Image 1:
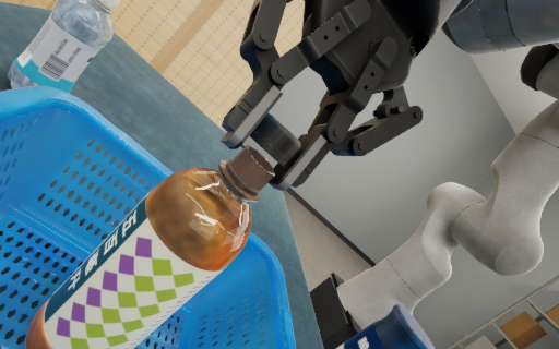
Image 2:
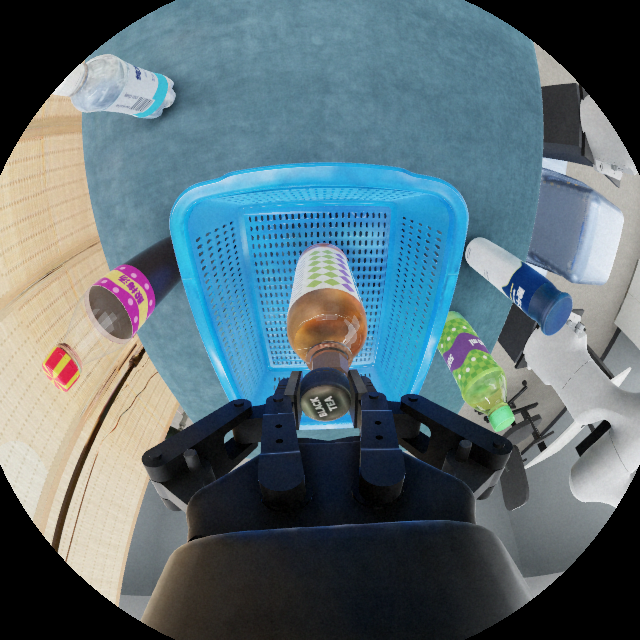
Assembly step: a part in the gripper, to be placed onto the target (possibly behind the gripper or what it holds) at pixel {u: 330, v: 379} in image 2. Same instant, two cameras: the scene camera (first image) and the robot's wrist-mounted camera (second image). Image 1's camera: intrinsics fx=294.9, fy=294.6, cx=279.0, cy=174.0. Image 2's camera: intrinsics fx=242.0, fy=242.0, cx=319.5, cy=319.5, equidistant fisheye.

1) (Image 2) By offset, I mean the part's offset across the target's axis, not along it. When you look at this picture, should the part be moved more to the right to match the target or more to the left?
right
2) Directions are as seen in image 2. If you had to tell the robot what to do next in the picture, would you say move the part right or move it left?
I'd say move it right.
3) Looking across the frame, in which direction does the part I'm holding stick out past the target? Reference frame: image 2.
To the left.
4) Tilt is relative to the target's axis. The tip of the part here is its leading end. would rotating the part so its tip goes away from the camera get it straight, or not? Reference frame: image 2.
no
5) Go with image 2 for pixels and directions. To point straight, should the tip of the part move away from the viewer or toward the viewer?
toward
